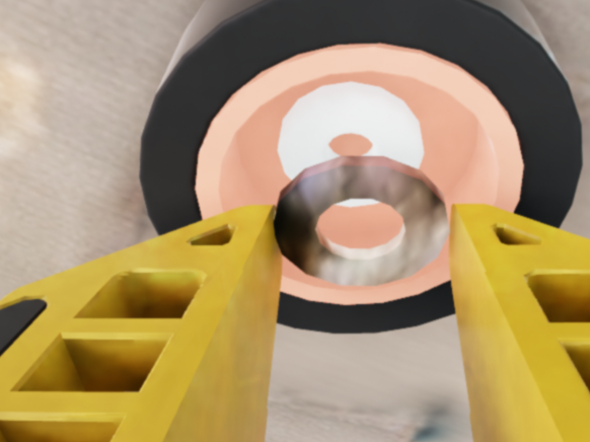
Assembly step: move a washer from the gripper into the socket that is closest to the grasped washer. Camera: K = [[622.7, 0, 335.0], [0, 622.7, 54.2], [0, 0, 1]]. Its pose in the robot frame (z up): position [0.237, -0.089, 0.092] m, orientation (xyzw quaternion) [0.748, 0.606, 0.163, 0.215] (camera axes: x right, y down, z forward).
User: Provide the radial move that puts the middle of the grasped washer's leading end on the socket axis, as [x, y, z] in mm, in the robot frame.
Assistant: [-1.9, -0.3, 0.0]
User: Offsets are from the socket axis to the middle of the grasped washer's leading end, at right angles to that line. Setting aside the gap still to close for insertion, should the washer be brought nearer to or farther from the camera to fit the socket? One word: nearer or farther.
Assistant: nearer
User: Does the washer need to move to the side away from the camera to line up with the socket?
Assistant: No
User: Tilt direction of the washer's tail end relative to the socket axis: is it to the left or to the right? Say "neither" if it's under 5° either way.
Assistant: neither
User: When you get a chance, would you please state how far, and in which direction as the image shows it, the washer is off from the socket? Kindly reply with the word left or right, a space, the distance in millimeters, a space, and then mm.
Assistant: right 1 mm
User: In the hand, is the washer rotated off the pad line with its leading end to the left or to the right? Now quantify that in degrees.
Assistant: 0°
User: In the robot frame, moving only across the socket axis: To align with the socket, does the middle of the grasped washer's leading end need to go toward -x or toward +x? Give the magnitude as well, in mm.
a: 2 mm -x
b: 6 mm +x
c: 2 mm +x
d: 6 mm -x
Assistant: a
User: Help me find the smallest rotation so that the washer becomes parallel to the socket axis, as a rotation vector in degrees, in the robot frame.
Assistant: [-1, -1, 0]
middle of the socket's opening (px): [355, 193]
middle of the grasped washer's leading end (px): [360, 219]
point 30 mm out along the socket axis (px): [358, 381]
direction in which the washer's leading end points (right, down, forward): [0.03, -0.54, 0.84]
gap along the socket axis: 4 mm
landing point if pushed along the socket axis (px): [360, 202]
